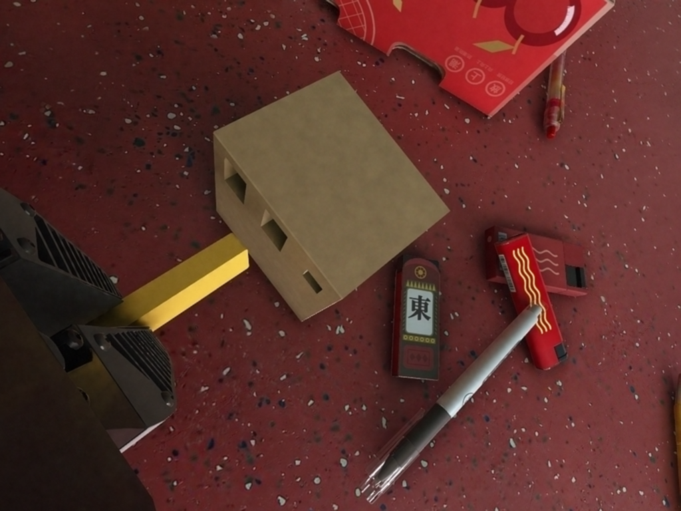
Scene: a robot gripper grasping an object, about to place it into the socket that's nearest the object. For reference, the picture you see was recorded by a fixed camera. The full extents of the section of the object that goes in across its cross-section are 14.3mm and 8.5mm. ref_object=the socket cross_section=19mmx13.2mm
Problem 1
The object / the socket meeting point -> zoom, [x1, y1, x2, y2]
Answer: [80, 130, 360, 410]
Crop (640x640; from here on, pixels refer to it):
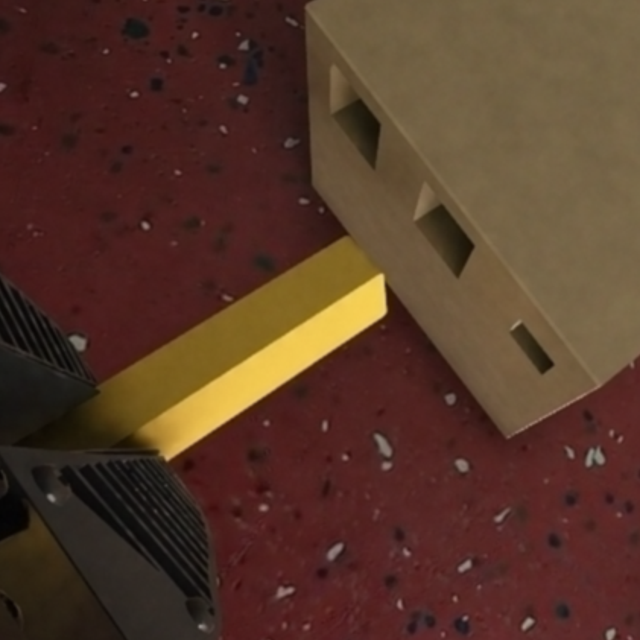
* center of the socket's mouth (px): [442, 232]
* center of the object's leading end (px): [369, 275]
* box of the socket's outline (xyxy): [412, 179, 475, 279]
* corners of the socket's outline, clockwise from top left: [423, 179], [475, 245], [458, 279], [412, 221]
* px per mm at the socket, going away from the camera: 1.8
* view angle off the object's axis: 75.8°
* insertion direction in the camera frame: [0.73, -0.55, 0.39]
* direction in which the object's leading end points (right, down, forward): [0.72, -0.54, 0.44]
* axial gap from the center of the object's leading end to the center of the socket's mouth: 14.4 mm
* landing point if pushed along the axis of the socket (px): [442, 227]
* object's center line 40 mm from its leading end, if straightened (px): [129, 431]
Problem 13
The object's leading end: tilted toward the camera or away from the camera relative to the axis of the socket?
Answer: away
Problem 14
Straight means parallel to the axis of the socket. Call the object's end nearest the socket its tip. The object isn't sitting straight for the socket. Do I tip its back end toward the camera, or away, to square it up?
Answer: Away
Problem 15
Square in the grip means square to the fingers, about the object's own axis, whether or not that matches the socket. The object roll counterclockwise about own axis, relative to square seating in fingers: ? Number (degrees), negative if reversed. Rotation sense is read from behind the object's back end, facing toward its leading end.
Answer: 12.7
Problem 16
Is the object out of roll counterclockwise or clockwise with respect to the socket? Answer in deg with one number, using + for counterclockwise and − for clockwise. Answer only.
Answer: 13.4
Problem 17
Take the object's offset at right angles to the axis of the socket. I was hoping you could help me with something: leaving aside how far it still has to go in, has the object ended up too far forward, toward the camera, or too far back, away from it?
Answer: forward
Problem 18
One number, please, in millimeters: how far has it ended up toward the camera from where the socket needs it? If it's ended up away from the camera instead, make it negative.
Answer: +1.6 mm
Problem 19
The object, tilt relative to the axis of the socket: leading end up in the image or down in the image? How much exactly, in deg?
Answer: down, 0.5°
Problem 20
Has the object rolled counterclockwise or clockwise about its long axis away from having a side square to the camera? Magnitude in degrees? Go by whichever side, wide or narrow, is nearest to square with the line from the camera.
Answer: counterclockwise, 25.6°
